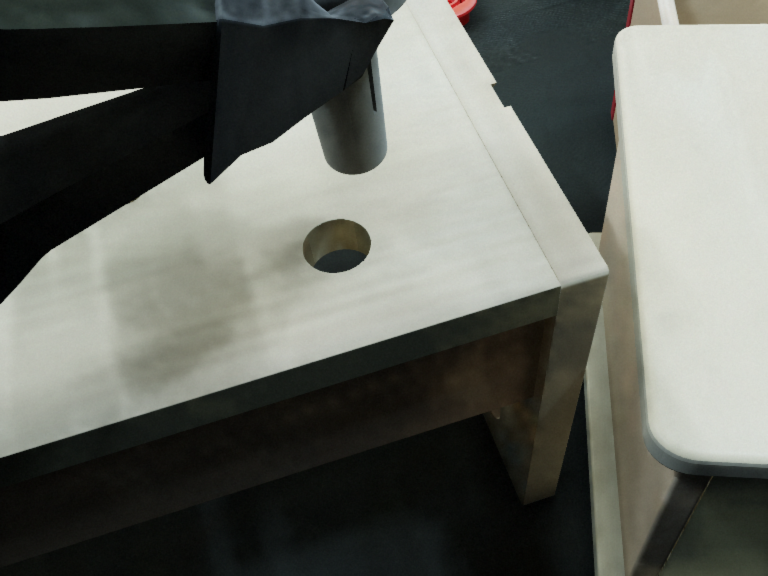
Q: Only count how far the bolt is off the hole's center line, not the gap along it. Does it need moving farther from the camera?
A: No.
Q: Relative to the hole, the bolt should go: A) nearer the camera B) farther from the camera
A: A
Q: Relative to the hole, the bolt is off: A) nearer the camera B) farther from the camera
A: B
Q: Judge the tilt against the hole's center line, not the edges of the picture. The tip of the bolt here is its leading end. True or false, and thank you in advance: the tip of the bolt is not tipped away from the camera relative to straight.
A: False
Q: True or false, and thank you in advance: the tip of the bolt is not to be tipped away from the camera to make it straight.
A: True
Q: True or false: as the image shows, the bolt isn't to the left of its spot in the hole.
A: True
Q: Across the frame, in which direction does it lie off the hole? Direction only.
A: right
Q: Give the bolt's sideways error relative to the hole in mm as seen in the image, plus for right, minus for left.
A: +8 mm
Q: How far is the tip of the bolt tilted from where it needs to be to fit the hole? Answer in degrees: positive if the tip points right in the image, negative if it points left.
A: +2°
